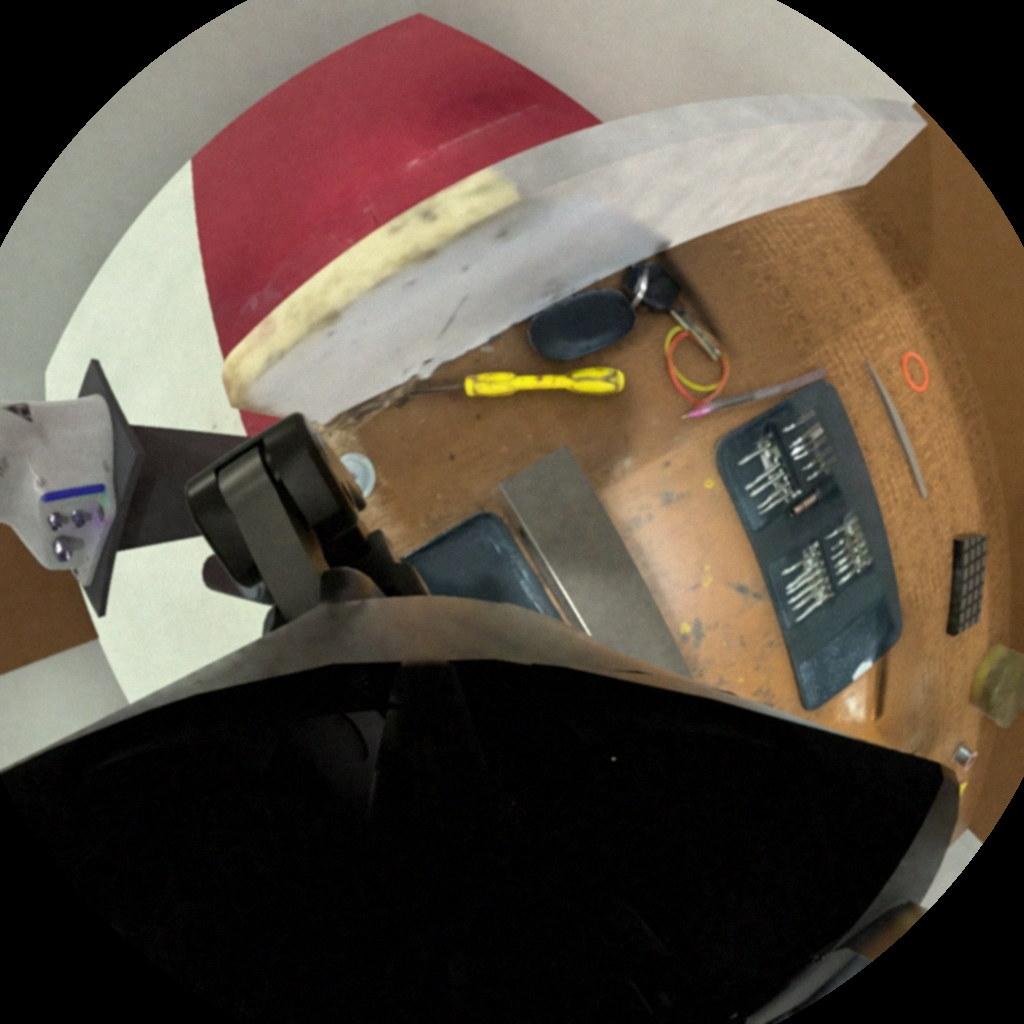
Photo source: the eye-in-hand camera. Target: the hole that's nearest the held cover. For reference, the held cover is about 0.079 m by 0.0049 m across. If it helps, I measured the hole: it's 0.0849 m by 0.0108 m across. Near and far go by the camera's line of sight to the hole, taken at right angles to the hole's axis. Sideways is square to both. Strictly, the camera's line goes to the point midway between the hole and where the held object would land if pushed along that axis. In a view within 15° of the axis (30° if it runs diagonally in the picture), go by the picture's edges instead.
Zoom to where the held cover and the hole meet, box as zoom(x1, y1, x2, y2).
zoom(310, 450, 670, 810)
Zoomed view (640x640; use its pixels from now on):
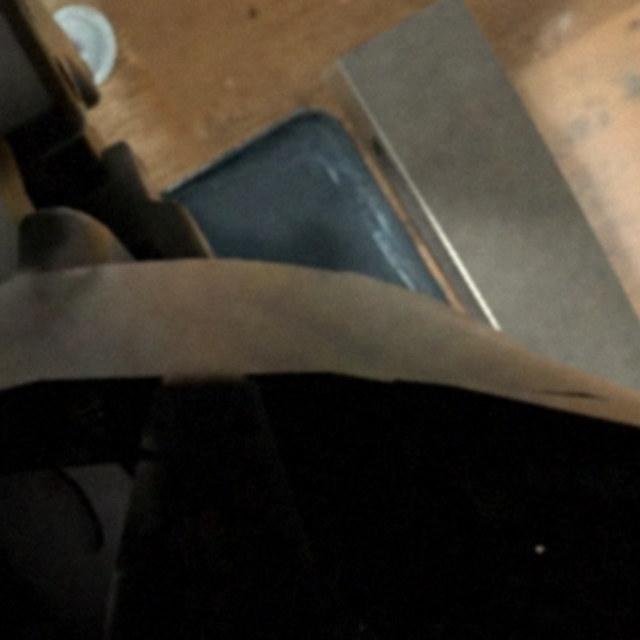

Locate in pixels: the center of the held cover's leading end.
(407, 235)

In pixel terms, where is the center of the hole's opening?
(459, 285)

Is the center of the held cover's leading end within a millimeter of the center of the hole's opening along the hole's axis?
no

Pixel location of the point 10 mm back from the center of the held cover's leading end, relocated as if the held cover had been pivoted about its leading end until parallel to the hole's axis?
(373, 258)

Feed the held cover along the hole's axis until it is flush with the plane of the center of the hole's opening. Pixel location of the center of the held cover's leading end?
(419, 227)

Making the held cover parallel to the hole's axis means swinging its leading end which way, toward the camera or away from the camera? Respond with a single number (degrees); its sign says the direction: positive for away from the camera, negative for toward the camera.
0

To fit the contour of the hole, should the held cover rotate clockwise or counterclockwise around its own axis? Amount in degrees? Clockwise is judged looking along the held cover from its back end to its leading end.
0 deg

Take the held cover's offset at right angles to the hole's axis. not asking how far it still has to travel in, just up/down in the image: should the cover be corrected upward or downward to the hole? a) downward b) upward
a

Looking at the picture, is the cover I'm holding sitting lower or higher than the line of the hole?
higher
